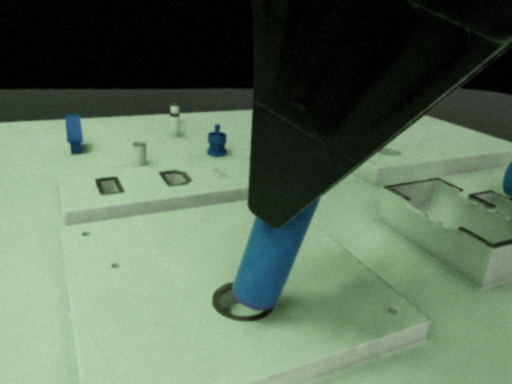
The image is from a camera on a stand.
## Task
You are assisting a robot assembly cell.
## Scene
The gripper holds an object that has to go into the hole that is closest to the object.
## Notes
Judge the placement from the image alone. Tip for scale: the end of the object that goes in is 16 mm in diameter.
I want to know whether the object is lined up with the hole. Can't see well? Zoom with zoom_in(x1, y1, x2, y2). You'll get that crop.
zoom_in(190, 194, 380, 384)
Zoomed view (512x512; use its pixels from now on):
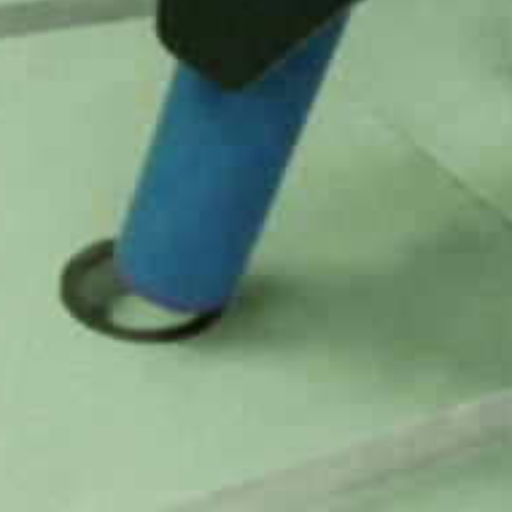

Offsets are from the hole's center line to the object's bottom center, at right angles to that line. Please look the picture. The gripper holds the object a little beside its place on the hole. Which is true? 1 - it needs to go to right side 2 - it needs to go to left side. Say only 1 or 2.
2

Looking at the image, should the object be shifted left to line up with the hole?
Yes

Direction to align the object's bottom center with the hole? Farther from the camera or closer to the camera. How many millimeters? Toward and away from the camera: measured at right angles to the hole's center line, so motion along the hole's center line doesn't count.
4.1 mm farther

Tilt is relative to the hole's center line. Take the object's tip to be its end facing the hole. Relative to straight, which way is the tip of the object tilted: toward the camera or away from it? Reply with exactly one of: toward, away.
away

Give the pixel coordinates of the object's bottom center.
(175, 268)

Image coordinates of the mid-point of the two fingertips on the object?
(247, 43)

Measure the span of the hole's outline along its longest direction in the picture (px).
133

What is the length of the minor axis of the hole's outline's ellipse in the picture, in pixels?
83

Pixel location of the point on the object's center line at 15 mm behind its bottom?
(209, 175)

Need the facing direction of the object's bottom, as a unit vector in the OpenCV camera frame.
[-0.27, 0.84, 0.47]

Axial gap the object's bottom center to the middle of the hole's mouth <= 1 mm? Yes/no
No

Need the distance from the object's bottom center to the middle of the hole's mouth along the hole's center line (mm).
6.1

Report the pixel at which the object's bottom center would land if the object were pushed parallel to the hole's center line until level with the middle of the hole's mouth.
(172, 308)

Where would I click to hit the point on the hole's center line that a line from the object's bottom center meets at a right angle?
(147, 247)
